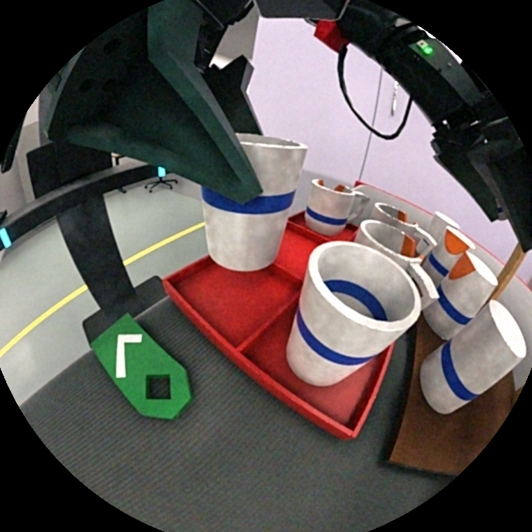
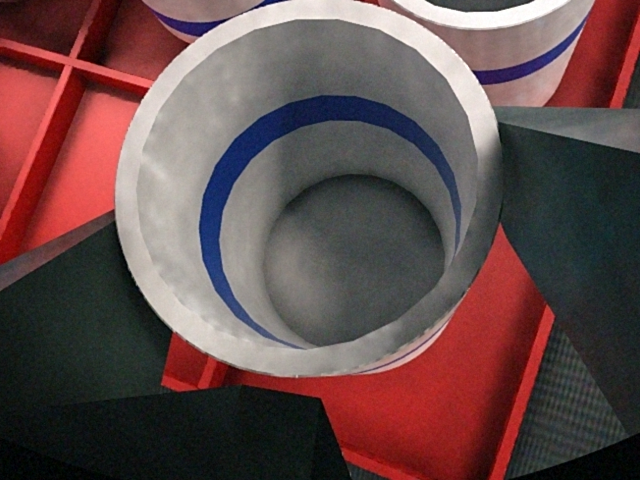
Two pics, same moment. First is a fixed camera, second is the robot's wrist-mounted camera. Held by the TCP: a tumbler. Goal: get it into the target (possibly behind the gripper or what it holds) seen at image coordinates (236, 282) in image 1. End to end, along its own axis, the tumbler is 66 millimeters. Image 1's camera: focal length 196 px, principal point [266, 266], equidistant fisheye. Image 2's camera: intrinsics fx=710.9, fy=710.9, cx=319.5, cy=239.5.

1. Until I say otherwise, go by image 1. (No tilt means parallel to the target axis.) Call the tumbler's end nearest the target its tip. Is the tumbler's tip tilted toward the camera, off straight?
No.
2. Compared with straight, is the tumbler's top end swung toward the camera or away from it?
The top end is swung toward the camera.
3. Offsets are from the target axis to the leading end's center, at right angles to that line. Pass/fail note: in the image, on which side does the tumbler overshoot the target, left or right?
Right
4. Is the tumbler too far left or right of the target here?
right
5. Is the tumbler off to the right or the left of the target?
It's off to the right.
